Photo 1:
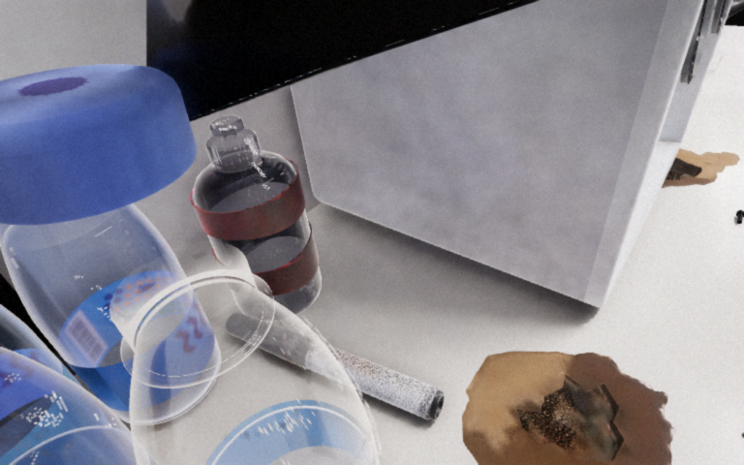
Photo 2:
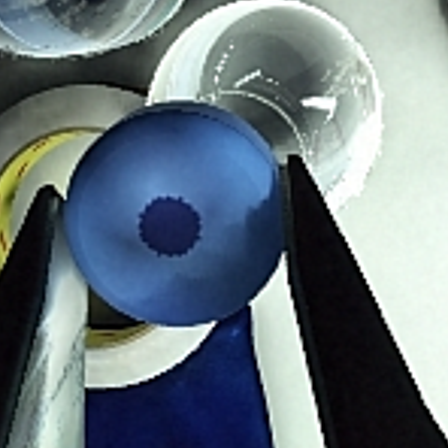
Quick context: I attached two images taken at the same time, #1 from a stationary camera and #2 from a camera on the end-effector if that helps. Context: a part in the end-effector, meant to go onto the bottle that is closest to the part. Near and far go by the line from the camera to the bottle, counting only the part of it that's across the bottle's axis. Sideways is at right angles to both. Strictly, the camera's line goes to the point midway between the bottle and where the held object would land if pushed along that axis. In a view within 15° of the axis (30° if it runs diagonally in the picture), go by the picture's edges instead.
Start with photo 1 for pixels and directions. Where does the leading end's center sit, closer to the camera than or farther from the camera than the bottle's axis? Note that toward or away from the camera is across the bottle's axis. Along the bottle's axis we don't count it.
closer
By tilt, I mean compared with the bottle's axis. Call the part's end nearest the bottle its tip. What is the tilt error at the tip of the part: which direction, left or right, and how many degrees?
Left, 3.8°
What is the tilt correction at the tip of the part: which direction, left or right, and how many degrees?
Right, 3.8°
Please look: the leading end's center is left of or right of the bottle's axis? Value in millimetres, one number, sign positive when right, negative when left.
-3.8
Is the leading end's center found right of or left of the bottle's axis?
left
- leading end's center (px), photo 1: [94, 170]
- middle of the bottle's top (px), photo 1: [199, 318]
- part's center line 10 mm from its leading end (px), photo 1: [65, 108]
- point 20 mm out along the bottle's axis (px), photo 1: [163, 247]
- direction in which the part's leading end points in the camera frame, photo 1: [0.03, 0.81, 0.59]
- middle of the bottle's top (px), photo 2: [238, 155]
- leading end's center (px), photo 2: [182, 203]
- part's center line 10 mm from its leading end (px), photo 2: [174, 222]
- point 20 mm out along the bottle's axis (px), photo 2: [224, 176]
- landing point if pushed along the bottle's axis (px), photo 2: [219, 157]
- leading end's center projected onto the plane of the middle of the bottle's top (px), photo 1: [183, 329]
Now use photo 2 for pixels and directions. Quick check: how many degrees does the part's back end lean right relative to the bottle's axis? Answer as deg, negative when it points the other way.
3.7
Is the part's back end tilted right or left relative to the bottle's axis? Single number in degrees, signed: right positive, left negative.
3.7
